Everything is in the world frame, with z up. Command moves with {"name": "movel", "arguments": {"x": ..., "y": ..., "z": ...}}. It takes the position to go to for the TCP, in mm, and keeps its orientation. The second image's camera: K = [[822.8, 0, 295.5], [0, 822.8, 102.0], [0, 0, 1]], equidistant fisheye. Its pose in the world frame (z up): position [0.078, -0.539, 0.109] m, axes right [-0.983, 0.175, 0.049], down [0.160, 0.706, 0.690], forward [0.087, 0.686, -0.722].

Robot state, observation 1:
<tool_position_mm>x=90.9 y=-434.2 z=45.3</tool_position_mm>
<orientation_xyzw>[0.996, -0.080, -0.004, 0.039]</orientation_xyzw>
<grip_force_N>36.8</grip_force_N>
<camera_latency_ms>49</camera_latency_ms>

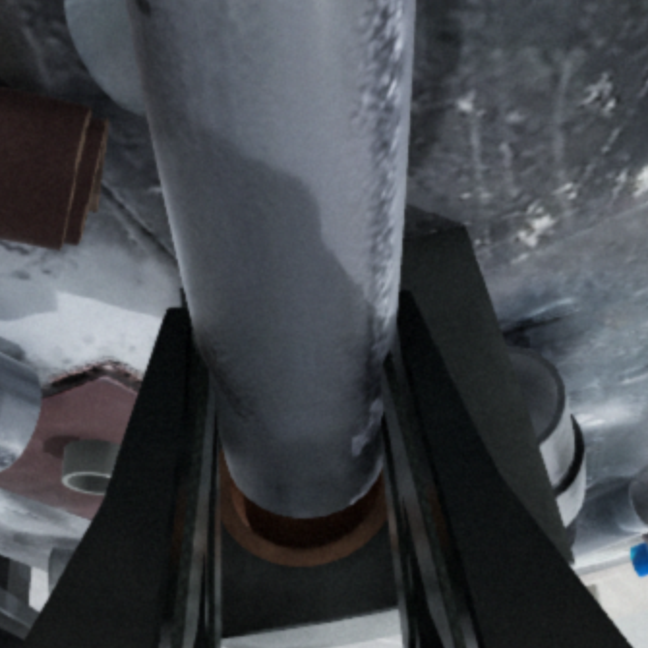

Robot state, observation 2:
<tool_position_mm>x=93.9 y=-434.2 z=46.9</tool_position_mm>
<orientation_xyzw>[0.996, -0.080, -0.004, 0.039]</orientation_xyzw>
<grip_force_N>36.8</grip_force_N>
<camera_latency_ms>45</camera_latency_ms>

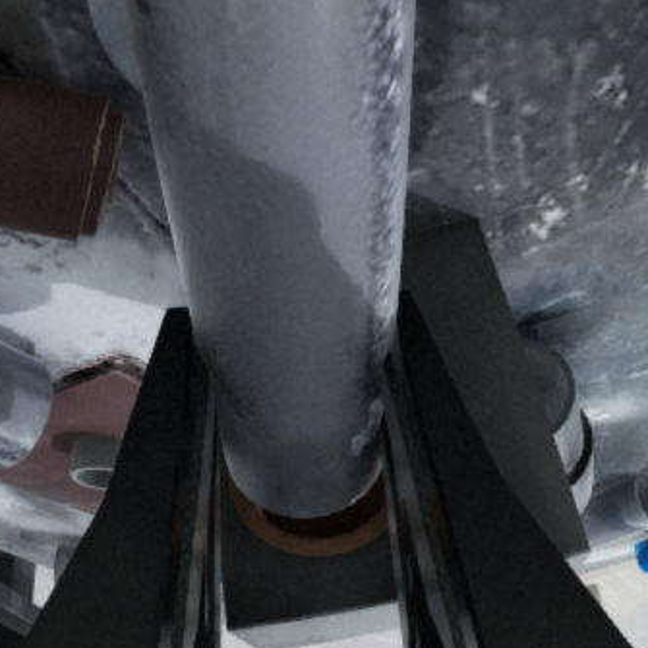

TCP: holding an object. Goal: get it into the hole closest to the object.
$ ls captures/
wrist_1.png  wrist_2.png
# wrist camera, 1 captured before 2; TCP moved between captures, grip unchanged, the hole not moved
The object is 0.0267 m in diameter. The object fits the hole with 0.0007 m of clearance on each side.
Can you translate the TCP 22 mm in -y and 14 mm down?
{"name": "movel", "arguments": {"x": 93.9, "y": -456.2, "z": 32.9}}
